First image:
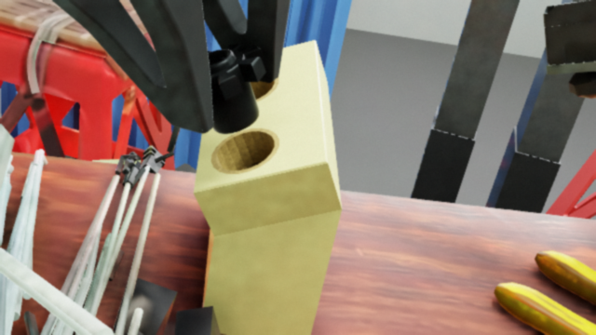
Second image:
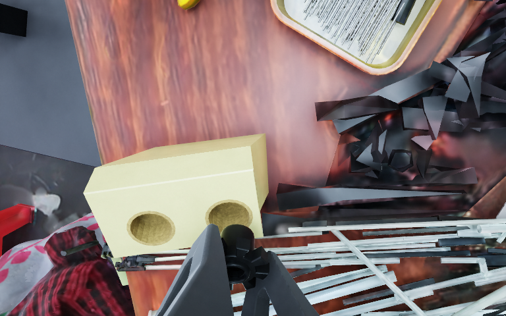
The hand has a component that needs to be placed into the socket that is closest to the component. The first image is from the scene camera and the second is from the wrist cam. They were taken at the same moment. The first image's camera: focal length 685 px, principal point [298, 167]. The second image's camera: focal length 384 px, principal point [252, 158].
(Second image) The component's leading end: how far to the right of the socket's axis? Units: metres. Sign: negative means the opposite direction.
0.003
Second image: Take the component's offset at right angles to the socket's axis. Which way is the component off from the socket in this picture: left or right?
right
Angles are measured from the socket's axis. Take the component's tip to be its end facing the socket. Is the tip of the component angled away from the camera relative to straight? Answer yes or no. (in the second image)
no
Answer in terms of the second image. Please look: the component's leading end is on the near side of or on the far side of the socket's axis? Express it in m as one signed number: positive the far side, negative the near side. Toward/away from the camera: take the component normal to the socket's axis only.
-0.002
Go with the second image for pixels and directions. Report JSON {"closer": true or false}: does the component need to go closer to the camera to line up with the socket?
{"closer": false}
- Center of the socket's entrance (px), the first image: [245, 150]
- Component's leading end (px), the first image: [237, 122]
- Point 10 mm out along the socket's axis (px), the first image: [234, 123]
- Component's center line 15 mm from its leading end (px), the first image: [218, 75]
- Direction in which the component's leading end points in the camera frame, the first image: [0.30, 0.81, 0.50]
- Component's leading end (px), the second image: [237, 234]
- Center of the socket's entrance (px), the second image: [229, 217]
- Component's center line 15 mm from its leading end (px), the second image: [234, 264]
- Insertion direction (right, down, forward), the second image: [-0.07, -0.55, 0.83]
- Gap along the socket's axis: 0.013 m
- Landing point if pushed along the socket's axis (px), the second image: [236, 213]
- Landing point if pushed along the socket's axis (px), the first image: [250, 156]
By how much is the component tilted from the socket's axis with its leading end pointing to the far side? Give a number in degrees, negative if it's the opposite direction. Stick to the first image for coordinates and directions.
-8
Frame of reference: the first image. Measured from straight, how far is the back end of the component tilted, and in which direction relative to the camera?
8°, away from the camera
